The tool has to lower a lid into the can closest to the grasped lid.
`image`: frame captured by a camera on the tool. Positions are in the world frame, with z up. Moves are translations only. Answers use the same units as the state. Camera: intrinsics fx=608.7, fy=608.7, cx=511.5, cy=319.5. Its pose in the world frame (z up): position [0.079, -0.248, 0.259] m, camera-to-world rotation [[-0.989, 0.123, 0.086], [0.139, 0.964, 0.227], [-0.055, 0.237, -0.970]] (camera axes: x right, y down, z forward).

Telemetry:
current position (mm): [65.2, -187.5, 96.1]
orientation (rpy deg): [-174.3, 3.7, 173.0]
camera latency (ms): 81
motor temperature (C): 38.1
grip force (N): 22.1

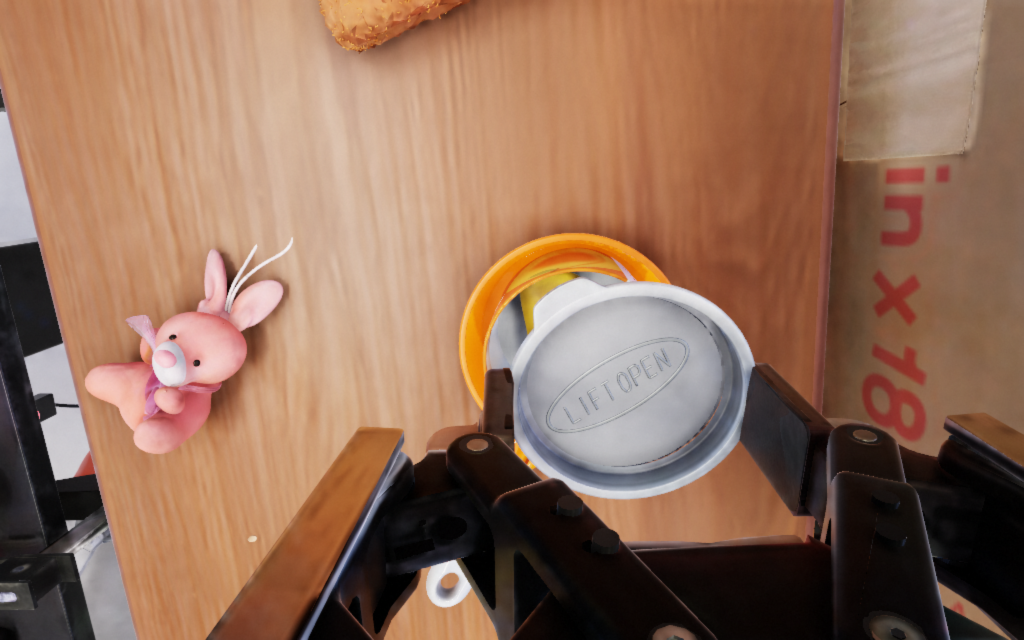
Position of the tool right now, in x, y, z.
[65.2, -187.5, 96.1]

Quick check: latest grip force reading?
22.1 N

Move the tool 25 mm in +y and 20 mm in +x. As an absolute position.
[85.2, -162.5, 96.1]
